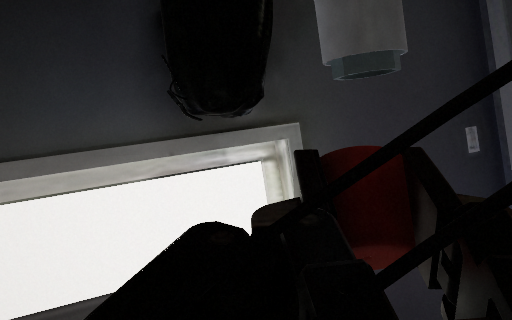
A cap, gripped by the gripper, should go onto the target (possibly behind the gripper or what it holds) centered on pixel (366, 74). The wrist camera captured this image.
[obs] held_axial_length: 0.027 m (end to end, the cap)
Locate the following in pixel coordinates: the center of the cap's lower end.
(356, 167)
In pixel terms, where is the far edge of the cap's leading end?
(359, 185)
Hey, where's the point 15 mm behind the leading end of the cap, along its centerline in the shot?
(362, 217)
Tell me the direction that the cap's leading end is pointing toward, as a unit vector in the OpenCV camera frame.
[-0.04, -0.89, 0.45]
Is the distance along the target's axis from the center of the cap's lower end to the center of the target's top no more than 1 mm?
No
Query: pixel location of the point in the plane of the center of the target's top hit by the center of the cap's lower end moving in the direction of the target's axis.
(345, 77)
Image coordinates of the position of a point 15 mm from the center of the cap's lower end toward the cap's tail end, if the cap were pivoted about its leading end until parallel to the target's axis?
(363, 220)
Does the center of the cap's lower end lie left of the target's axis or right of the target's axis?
Left
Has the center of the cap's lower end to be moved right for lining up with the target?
Yes
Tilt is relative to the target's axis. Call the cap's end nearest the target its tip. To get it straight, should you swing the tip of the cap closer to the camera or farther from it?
closer
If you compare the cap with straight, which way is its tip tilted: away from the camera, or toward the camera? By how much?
Away from the camera, 27.9 degrees
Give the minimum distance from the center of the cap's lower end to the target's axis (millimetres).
6.1
